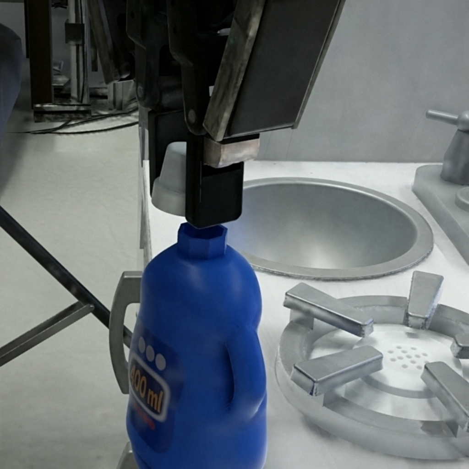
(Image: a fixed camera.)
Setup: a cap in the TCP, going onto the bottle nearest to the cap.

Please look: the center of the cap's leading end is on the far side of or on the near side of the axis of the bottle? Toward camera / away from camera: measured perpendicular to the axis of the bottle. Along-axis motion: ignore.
Far side

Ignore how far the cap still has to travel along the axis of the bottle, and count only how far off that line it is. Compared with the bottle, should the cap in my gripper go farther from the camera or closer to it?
It should go closer to the camera.

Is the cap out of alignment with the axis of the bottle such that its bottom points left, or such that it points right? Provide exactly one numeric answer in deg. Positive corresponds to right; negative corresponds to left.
-7.4

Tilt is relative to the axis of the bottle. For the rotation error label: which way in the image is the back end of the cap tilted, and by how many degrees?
Right, 7.4°

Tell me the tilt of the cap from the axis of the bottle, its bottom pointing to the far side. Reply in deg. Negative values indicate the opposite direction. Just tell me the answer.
-4.3

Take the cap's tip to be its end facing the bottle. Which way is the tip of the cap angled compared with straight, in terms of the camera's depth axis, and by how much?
Toward the camera, 4.3°

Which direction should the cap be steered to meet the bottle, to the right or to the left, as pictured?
It should be steered to the right.

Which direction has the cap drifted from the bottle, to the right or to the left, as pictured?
It has drifted to the left.
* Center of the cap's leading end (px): (182, 206)
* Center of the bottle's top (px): (202, 229)
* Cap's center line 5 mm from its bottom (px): (184, 194)
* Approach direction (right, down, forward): [-0.06, 0.90, 0.42]
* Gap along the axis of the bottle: 6.3 mm
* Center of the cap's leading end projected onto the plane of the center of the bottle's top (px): (182, 221)
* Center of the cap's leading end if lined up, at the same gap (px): (203, 214)
